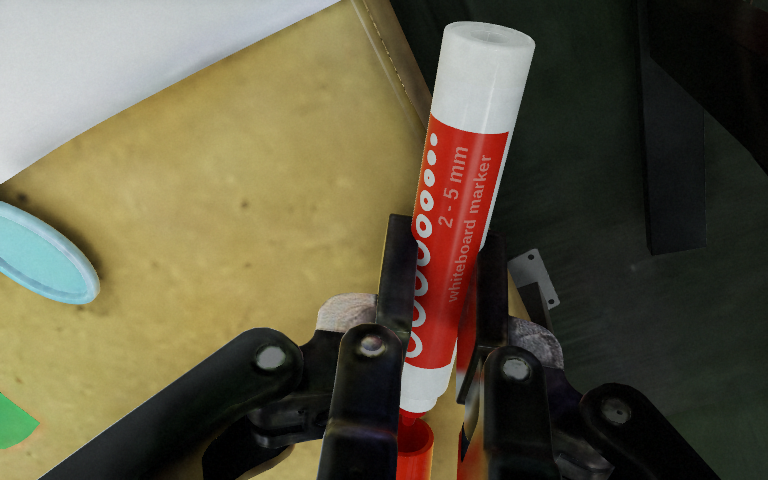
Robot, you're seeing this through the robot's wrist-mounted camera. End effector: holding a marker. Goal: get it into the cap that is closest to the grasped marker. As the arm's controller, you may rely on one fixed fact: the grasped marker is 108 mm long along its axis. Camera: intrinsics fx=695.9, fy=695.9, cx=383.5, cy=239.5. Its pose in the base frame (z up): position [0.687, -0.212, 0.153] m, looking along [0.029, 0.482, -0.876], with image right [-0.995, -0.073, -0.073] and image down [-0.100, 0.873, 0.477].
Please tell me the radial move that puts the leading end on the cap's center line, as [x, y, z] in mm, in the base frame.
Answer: [0.6, 0.0, 2.1]

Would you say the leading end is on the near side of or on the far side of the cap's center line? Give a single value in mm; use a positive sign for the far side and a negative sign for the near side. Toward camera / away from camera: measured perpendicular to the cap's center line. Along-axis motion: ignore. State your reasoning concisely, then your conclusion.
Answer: Leading end at [408, 421], cap at [404, 434]
Gap along the axis ≈ 2.7 mm
Pushed straight in, it lands at [407, 428]
Its miss has a component of 5.6 px to the far side
Scale that way ≈ 2.59 px/mm
Offset = 5.6 / 2.59 = 2.2 mm
Answer: +2.2

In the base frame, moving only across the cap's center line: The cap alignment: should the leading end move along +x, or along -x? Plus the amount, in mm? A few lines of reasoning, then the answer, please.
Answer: Move right ≈ -0.6 mm, along [-1.00, 0.00, 0.04]
Move to the far side ≈ -2.2 mm, along [-0.04, 0.00, -1.00]
x: -0.6 × -1.0 + -2.2 × -0.04 = 0.7 mm
Answer: 0.7 mm +x

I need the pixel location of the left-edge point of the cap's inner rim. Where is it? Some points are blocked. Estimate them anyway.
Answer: [380, 430]

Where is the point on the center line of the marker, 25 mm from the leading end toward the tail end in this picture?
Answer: [422, 353]

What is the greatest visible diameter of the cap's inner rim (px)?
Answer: 49

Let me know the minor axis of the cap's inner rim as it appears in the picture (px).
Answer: 35

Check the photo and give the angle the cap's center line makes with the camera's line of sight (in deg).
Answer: 46

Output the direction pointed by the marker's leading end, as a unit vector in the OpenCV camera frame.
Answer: [-0.13, 0.85, 0.51]

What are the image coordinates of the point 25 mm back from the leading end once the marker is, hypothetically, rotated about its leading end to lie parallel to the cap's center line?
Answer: [416, 350]
